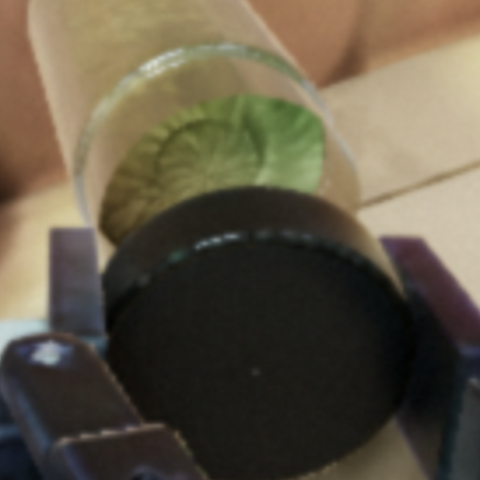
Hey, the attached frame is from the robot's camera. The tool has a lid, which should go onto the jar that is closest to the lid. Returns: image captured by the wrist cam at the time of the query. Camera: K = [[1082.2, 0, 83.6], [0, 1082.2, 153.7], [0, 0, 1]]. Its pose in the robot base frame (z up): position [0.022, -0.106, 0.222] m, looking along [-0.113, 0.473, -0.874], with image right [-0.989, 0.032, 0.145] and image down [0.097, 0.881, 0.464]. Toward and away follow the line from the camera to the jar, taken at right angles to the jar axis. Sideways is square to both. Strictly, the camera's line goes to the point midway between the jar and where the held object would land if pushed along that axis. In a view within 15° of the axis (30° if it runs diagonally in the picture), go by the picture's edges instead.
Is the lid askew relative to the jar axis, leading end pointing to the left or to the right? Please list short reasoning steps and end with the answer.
Leading end at (242, 316)
10 mm back along its center line: (253, 360)
If it were straight, that would be at (262, 359)
The difference has a component of 8.7 px to the left
At about 7.2 px/mm, that's 8.7 / 7.2 = 1.2 mm
Its rear end leans asin(1.2 / 10) = 7° that way, so its leading end points to the right
So: Right
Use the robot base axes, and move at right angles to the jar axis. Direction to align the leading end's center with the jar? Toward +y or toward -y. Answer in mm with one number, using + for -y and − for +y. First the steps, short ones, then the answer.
Move to the right ≈ 4.8 mm, along [-0.92, -0.39, 0.00]
Move away from the viewer ≈ -11.0 mm, along [-0.39, 0.92, 0.00]
y: 4.8 × -0.39 + -11.0 × 0.92 = -12.0 mm
So: 12.0
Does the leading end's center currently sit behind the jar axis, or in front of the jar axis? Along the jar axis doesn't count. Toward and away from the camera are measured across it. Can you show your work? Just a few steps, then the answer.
Leading end at (242, 316), jar at (209, 175)
Gap along the axis ≈ 21.4 mm
Pushed straight on, it lands at (207, 239)
Its miss has a component of 56.6 px away from the viewer
Scale that way ≈ 5.13 px/mm
Offset = 56.6 / 5.13 = 11.0 mm
So: Behind
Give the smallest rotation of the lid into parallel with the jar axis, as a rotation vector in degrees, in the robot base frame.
[0, -7, 0]
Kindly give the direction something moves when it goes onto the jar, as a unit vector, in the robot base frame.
[0.00, 0.00, -1.00]
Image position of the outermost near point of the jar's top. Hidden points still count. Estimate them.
(164, 80)
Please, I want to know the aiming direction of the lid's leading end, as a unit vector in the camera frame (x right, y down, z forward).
[-0.02, -0.48, 0.88]
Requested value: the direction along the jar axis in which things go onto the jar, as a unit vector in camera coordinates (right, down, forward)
[-0.15, -0.46, 0.87]
